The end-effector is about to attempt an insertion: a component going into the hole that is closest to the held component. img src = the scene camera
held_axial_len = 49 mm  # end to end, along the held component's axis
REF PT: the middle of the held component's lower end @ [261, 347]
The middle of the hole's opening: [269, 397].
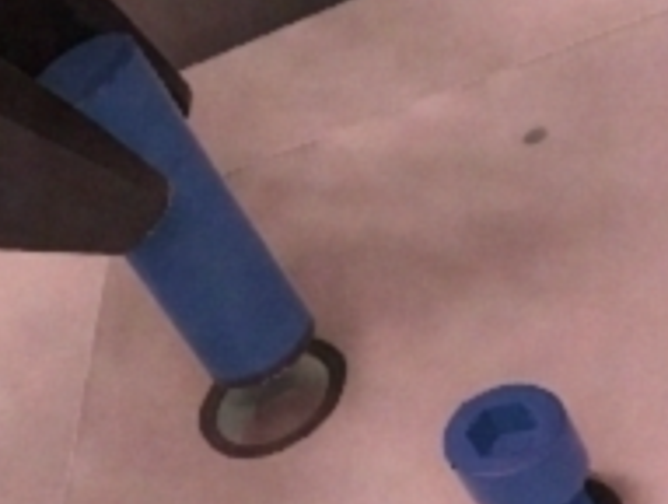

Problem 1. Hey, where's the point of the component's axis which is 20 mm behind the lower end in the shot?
[191, 244]
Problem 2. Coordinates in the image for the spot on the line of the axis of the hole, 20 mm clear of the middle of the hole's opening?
[203, 306]
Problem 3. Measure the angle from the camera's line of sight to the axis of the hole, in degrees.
49°
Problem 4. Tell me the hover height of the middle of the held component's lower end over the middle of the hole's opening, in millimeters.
9.0 mm
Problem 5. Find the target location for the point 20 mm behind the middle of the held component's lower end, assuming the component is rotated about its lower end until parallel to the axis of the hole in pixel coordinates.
[192, 251]
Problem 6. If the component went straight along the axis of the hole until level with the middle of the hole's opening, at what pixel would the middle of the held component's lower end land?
[290, 387]
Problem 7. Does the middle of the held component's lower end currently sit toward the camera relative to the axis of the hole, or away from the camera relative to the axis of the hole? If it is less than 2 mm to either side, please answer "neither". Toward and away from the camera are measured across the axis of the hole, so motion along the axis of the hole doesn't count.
neither
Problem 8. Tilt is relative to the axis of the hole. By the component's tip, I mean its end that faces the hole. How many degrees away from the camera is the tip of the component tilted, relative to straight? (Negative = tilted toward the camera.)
-4°
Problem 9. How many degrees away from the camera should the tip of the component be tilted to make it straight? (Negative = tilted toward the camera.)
4°
